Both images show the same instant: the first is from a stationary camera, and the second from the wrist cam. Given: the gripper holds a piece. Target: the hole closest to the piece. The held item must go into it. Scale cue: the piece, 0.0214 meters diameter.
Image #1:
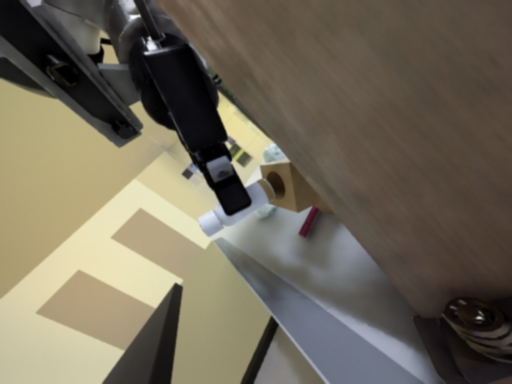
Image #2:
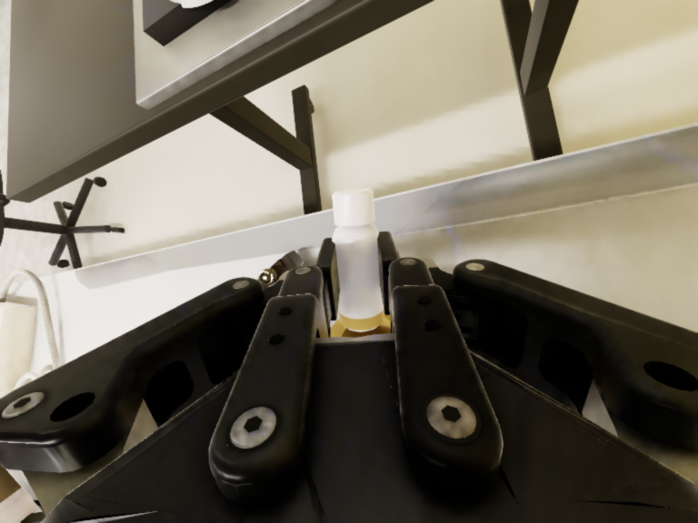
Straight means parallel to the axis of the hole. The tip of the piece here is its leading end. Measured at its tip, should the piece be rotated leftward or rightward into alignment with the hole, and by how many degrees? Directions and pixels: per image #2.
Rightward, 16°

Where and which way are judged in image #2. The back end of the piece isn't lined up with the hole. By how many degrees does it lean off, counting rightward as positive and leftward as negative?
+16°

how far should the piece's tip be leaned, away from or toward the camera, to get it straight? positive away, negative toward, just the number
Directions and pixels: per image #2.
+4°

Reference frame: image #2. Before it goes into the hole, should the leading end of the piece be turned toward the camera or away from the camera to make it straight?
away
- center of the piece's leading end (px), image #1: (268,188)
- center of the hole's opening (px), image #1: (275,185)
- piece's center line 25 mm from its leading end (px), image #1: (244,202)
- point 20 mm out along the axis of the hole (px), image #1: (256,192)
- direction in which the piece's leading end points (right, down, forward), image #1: [0.84, -0.50, 0.23]
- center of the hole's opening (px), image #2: (366,332)
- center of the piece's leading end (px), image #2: (362,321)
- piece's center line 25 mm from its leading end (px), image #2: (358,274)
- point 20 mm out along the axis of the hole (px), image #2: (353,301)
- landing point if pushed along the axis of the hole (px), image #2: (366,332)
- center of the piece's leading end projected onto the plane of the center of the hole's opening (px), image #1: (275,186)

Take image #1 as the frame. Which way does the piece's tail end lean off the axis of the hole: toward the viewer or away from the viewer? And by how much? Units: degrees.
12° away

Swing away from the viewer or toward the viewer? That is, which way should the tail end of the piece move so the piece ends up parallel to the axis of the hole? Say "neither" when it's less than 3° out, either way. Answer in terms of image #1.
toward
